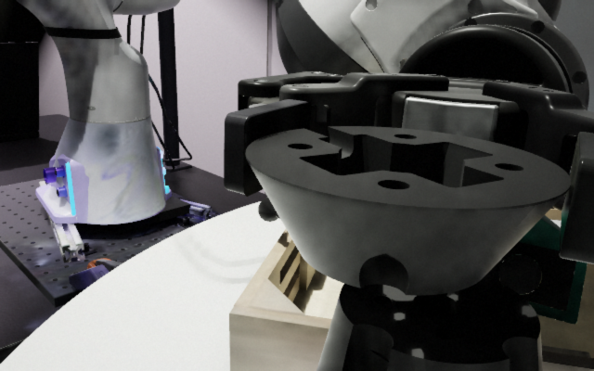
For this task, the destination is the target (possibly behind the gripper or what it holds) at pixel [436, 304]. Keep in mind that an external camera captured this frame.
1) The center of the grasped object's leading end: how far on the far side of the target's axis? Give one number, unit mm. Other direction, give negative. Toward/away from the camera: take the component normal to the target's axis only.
5.8
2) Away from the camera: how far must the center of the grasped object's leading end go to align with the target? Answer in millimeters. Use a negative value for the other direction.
-5.8
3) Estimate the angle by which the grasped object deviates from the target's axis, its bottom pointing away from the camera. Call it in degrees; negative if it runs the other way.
-1.1
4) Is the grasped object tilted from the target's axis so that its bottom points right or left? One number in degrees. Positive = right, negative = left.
-0.7
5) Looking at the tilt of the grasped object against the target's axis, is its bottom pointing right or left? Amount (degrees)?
left, 0.7°
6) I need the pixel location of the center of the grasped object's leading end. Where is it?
(390, 250)
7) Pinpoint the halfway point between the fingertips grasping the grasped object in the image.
(373, 195)
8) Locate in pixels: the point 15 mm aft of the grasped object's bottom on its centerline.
(396, 194)
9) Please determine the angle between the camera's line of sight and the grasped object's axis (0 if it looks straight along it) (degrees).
66.9°
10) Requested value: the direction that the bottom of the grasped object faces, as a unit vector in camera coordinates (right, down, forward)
[-0.05, 0.95, 0.29]
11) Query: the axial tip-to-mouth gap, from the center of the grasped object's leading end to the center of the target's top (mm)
10.1 mm
